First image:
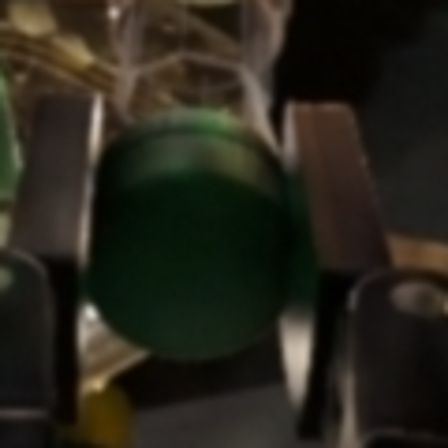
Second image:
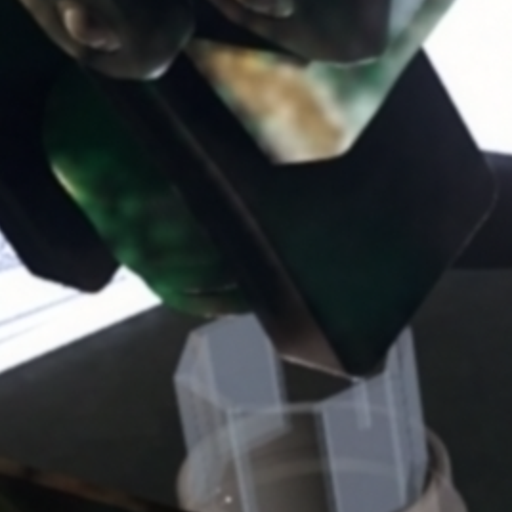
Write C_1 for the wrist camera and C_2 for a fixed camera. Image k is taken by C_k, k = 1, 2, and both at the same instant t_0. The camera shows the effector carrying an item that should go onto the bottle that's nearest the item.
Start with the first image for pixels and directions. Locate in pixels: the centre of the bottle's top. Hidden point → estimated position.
(190, 105)

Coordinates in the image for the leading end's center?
(187, 198)

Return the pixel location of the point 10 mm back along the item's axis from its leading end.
(188, 240)

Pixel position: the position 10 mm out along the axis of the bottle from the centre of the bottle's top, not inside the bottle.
(187, 165)

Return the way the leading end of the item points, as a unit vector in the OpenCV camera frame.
[0.06, -0.51, 0.86]

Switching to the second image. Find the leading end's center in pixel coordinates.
(265, 201)

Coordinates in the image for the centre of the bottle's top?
(293, 353)

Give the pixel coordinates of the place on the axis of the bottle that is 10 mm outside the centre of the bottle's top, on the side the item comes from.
(277, 255)

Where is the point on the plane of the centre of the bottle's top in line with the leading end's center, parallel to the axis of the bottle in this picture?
(290, 352)

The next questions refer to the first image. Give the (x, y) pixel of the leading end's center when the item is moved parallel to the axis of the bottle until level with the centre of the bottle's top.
(193, 105)

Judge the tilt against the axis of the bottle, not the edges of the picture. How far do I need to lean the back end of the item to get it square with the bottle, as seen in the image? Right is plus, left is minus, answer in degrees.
-2°

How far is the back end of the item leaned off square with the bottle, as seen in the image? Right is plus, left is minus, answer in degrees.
2°

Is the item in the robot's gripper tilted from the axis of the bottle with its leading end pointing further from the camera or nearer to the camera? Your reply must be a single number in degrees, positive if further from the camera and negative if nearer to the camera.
25

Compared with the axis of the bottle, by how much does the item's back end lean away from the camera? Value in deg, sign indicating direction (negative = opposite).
-25
